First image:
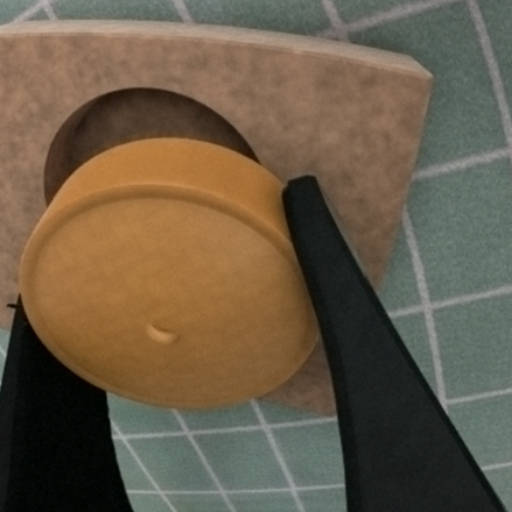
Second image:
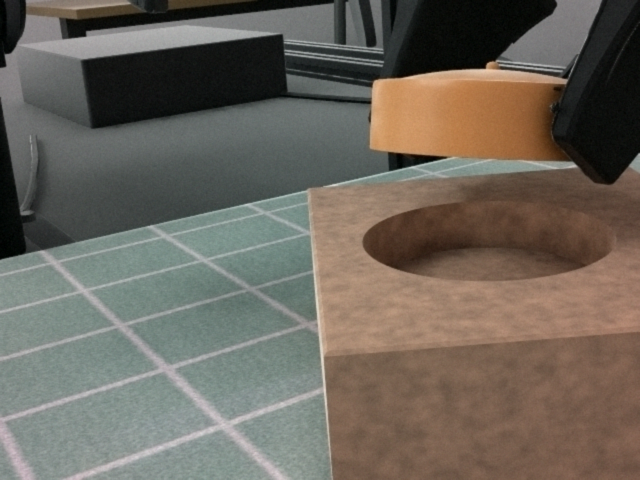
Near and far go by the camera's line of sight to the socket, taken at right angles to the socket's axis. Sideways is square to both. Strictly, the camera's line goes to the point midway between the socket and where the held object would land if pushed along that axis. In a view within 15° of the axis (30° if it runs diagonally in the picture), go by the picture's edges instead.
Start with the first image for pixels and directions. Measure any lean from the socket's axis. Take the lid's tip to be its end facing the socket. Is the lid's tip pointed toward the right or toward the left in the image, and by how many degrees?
Toward the left, 12°
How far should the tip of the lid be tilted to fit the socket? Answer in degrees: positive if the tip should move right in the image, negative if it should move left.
+12°
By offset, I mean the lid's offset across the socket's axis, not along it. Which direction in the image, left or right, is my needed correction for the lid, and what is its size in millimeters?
Left, 13.3 mm
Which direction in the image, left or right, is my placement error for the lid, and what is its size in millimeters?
Right, 13.3 mm
